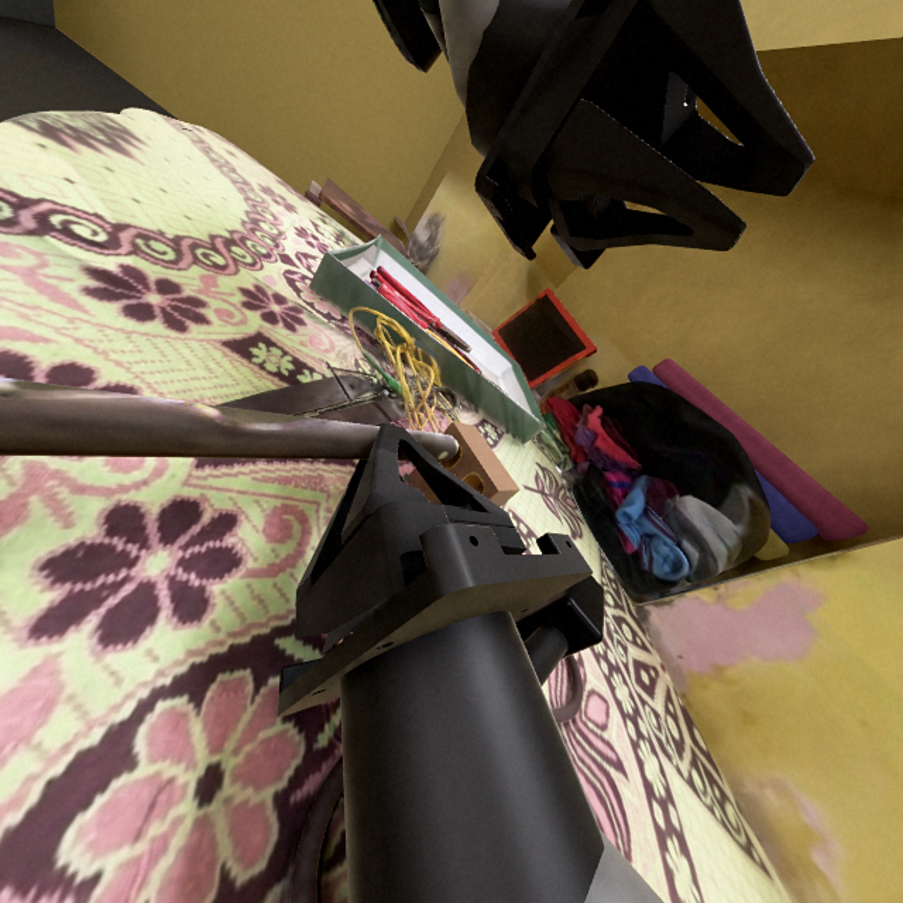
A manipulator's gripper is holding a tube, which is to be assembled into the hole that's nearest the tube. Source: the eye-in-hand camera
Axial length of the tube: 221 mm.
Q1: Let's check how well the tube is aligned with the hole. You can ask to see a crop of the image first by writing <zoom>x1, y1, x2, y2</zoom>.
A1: <zoom>370, 380, 520, 530</zoom>
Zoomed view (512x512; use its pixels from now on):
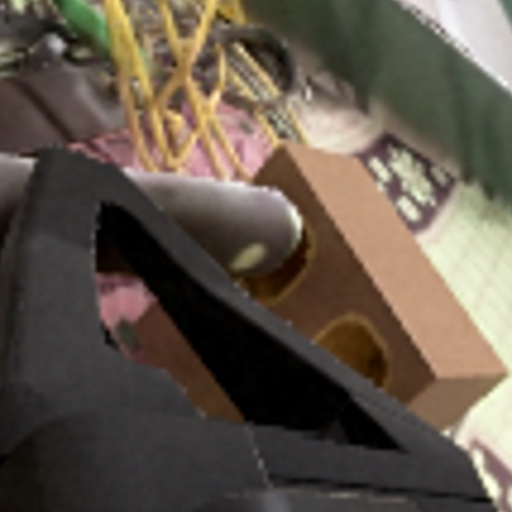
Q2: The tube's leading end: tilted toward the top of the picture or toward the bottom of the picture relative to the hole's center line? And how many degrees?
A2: up, 3°
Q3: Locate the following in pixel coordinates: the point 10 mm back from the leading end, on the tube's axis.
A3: [239, 232]
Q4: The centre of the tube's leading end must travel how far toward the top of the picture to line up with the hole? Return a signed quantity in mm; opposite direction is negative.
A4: -4.1
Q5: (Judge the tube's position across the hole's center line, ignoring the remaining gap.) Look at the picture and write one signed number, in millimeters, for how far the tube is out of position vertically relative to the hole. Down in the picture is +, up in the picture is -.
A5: -4.1 mm
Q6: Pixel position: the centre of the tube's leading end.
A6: [269, 234]
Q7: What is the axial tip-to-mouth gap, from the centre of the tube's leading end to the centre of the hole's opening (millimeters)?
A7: 2.1 mm
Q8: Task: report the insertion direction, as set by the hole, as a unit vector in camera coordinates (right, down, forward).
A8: [0.68, 0.09, 0.73]
